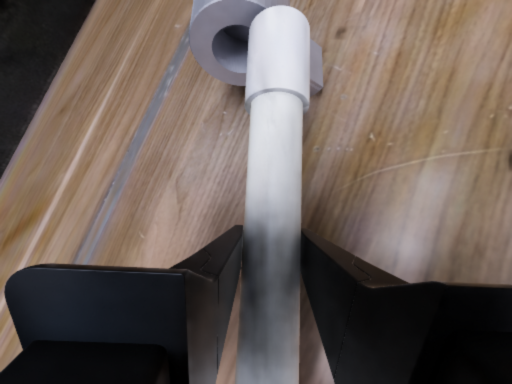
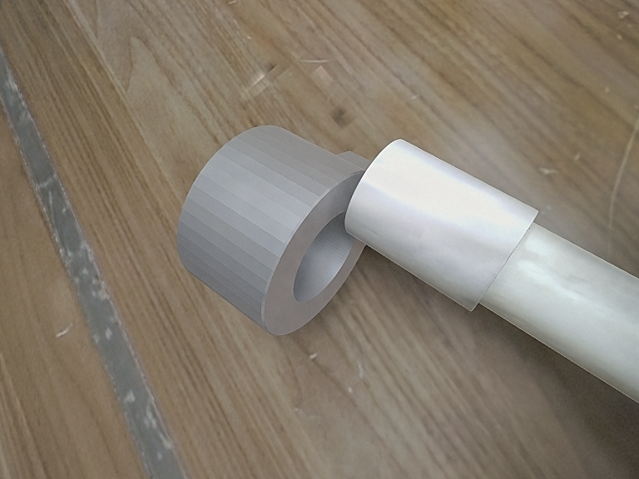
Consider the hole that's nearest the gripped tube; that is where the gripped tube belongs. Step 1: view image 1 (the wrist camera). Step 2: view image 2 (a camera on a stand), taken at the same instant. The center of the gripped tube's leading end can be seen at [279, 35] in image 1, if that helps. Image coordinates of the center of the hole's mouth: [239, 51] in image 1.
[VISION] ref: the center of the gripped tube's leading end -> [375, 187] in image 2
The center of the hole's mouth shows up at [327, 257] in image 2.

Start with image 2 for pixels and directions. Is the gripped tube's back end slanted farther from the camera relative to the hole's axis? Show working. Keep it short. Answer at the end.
If it were straight, the gripped tube would be seen about 70° from end-on
It's seen about 73° from end-on
Its back end leans 73 - 70 = 3° farther from the camera, so its leading end points closer to the camera
Final answer: yes
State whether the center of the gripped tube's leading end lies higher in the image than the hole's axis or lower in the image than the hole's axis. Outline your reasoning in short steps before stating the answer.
Leading end at [375, 187], hole at [327, 257]
Gap along the axis ≈ 3.8 mm
Pushed straight in, it lands at [365, 182]
Its miss has a component of 84.1 px up in the image
Scale that way ≈ 3.06 px/mm
Offset = 84.1 / 3.06 = 27.5 mm
Final answer: higher
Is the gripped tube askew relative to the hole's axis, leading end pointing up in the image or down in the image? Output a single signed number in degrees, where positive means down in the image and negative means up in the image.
-2
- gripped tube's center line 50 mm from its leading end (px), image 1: [276, 118]
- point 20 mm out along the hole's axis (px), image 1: [238, 78]
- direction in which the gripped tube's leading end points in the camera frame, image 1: [0.05, -0.98, 0.17]
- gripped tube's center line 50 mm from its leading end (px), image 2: [523, 273]
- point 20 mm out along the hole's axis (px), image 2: [377, 288]
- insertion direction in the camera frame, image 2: [-0.78, -0.48, 0.39]
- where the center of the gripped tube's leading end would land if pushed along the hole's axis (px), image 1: [279, 30]
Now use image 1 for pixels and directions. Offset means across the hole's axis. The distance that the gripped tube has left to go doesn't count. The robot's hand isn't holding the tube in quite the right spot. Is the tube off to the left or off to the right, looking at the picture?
It's off to the right.
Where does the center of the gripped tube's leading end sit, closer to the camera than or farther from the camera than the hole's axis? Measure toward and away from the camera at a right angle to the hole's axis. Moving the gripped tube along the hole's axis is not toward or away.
closer
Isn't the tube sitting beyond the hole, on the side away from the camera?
No
